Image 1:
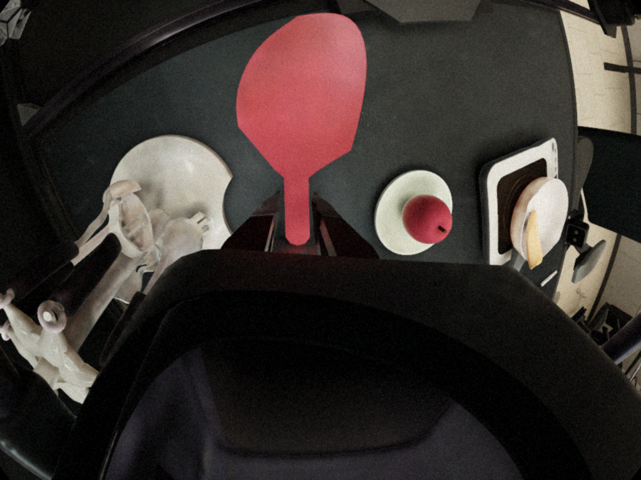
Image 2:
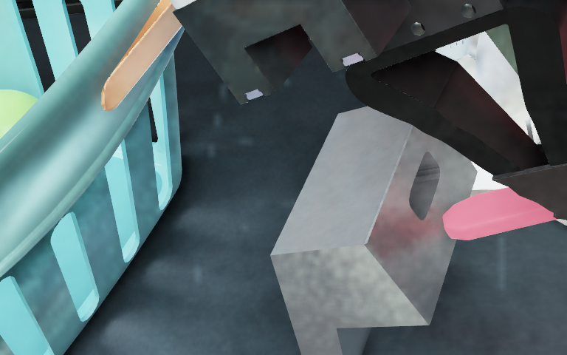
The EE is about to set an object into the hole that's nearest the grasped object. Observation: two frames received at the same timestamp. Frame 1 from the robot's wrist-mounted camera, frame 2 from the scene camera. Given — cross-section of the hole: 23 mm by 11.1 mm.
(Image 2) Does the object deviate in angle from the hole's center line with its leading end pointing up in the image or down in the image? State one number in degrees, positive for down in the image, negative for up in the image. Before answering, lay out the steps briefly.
Leading end at (448, 221)
20 mm back along its center line: (504, 210)
If it were straight, that would be at (506, 213)
The difference has a component of 3.4 px up in the image
At about 3.36 px/mm, that's 3.4 / 3.36 = 1.0 mm
Its rear end leans asin(1.0 / 20) = 3° that way, so its leading end points down in the image
Answer: 3
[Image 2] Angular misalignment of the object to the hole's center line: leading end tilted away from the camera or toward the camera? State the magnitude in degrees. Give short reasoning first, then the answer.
Leading end at (448, 221)
20 mm back along its center line: (504, 210)
If it were straight, that would be at (506, 213)
The difference has a component of 1.7 px toward the camera
At about 1.51 px/mm, that's 1.7 / 1.51 = 1.1 mm
Its rear end leans asin(1.1 / 20) = 3° that way, so its leading end points away from the camera
Answer: Away, 3°
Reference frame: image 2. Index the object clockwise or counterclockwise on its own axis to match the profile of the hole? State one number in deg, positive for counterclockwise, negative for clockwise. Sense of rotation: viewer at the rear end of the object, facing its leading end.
9
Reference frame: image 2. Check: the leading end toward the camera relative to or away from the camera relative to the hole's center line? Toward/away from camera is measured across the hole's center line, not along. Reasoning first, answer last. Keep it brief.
Image 2: leading end at (448, 221), hole at (425, 185)
Image 1: leading end at (296, 242), hole at (295, 258)
Let g be the gap along the axis, d the offset away from image 2's camera, and s the offset downward in image 2
s ≈ 12.0 mm
In image 2 it looks 5.2 mm out along the axis: 0.86 g + 0.51 d - 0.01 s = 5.2
In image 1 it looks 0.9 mm across the axis (right is positive): -0.81 d + 0.59 s = 0.9
Solving: g = 1.7 mm, d = 7.6 mm
Answer: Away
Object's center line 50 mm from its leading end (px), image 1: (299, 196)
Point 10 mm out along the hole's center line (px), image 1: (295, 250)
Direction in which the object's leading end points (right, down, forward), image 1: [-0.10, 0.57, 0.82]
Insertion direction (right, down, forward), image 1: [-0.08, 0.63, 0.77]
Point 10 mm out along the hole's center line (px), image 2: (453, 181)
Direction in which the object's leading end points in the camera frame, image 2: [-0.70, 0.19, 0.69]
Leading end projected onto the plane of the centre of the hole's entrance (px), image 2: (443, 221)
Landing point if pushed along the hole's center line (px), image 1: (296, 243)
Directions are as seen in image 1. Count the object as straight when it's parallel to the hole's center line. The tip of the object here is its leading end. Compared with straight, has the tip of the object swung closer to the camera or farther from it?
farther
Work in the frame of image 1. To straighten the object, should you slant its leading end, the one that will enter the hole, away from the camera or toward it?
toward
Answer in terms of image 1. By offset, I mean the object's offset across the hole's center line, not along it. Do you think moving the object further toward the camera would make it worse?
No
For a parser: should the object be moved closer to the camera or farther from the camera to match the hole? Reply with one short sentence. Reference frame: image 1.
It should be moved closer to the camera.
